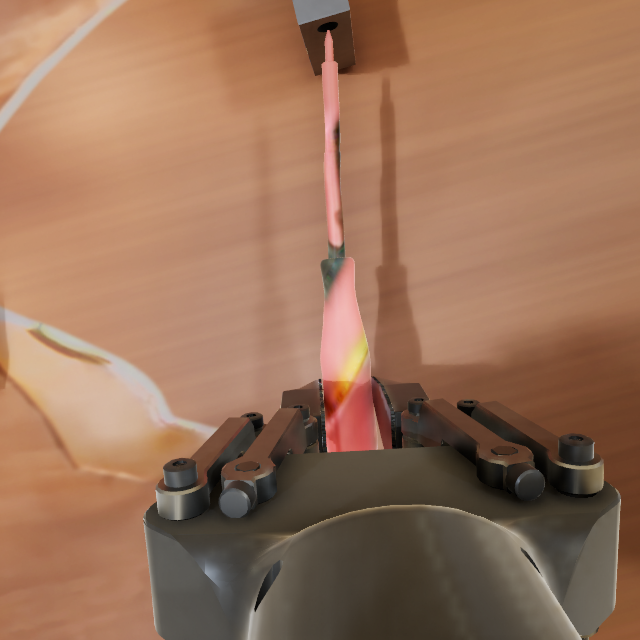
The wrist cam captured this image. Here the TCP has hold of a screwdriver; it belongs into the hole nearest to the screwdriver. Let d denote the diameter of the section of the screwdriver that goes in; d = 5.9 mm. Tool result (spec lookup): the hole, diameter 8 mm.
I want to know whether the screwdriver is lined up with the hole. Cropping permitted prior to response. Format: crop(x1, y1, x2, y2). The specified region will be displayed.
crop(270, 0, 370, 100)
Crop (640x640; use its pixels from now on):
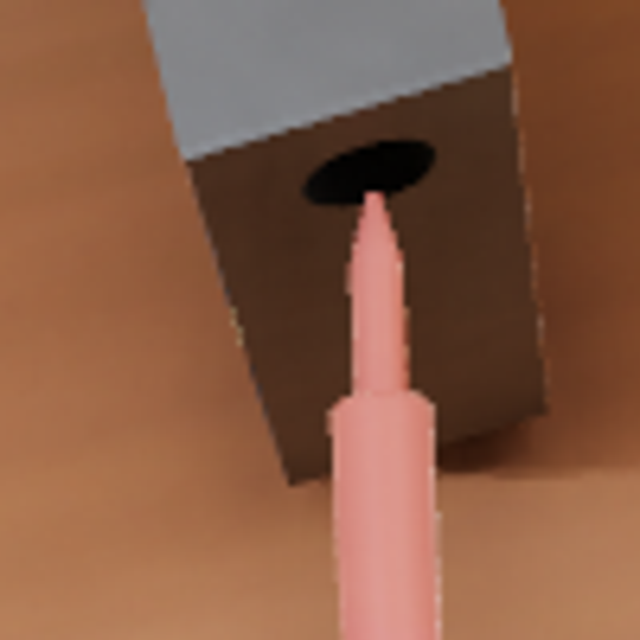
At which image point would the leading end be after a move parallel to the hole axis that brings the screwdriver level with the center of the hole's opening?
(362, 149)
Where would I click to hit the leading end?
(372, 193)
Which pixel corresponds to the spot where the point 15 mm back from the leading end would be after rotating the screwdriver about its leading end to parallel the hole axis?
(434, 455)
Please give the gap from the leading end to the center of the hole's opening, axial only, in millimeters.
3 mm
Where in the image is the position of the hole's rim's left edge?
(302, 193)
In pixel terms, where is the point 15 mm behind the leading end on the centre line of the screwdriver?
(388, 463)
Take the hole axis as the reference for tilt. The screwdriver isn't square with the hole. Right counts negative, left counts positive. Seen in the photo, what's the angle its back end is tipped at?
10°
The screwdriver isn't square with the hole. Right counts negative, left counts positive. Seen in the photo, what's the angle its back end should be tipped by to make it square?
-10°
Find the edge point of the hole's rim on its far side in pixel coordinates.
(375, 201)
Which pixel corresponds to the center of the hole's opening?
(369, 173)
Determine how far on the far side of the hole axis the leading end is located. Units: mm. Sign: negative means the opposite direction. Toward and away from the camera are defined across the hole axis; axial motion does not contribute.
-4
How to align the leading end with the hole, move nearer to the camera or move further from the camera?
Further
